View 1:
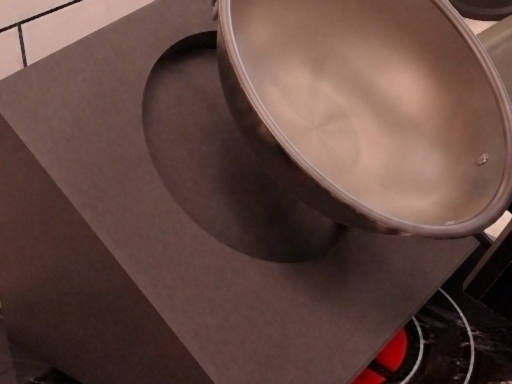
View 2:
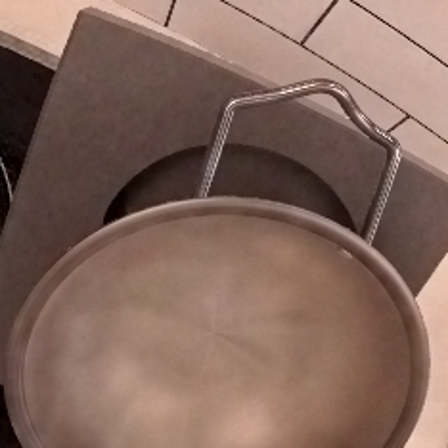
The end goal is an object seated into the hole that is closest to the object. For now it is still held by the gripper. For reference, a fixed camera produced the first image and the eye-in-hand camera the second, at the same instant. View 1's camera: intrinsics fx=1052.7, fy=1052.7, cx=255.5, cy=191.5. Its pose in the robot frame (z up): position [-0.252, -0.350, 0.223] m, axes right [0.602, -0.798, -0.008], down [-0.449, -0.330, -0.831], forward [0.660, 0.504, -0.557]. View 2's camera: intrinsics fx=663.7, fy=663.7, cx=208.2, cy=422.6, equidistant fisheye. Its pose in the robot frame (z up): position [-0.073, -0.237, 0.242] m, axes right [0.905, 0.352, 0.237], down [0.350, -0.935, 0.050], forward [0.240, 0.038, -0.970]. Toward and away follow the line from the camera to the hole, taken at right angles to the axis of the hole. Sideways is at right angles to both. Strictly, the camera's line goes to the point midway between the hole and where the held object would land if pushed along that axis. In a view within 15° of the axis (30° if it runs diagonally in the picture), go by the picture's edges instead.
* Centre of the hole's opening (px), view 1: [260, 142]
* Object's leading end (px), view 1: [312, 129]
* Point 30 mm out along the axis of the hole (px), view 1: [316, 92]
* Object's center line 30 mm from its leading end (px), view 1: [378, 70]
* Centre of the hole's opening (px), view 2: [227, 273]
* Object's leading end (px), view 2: [213, 330]
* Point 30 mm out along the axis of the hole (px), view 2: [224, 329]
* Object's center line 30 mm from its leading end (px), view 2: [219, 401]
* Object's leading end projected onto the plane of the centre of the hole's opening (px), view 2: [216, 293]
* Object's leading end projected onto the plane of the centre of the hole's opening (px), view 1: [275, 161]
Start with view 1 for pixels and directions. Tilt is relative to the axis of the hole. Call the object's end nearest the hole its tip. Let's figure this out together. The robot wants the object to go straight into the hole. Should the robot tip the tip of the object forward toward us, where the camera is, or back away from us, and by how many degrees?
Back away from us, 5 degrees.
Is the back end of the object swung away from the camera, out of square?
Yes
